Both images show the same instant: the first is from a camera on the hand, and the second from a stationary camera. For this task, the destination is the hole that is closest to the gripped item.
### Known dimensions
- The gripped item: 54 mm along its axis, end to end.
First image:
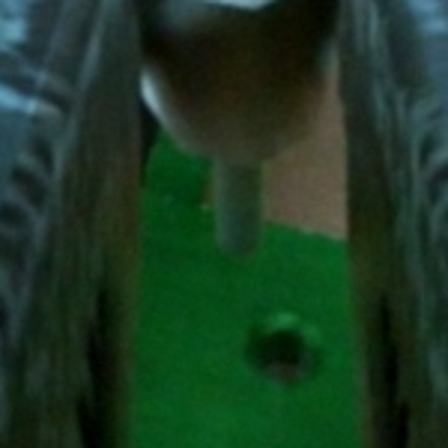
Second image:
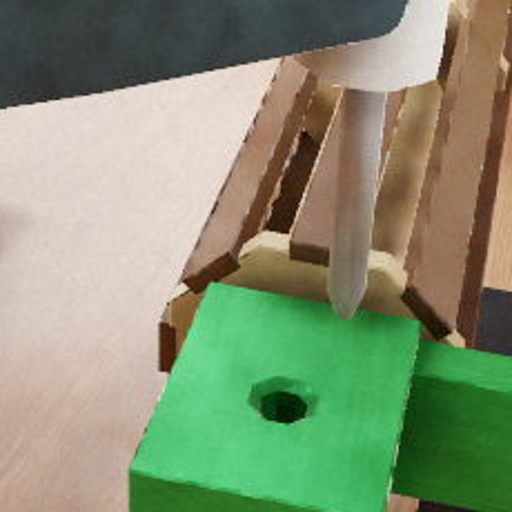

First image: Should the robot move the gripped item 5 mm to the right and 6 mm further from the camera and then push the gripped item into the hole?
No. That move goes the wrong way. Shift the gripped item 5 mm to the right and 6 mm nearer to the camera. Then guide it straight in.
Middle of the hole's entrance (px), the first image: (284, 351)
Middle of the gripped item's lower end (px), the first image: (240, 253)
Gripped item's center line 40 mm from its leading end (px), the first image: (238, 29)
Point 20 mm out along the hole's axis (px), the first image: (292, 264)
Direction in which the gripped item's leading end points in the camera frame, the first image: [0.06, 0.47, 0.88]
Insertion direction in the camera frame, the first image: [0.04, 0.49, 0.87]
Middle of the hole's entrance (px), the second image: (283, 400)
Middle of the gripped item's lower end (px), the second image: (343, 317)
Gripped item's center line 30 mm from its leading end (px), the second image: (366, 77)
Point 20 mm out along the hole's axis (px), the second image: (297, 259)
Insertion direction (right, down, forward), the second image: [-0.09, 0.74, 0.66]
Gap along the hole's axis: 9 mm
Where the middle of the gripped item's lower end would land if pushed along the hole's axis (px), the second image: (335, 376)
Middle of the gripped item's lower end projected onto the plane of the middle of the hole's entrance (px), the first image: (239, 292)
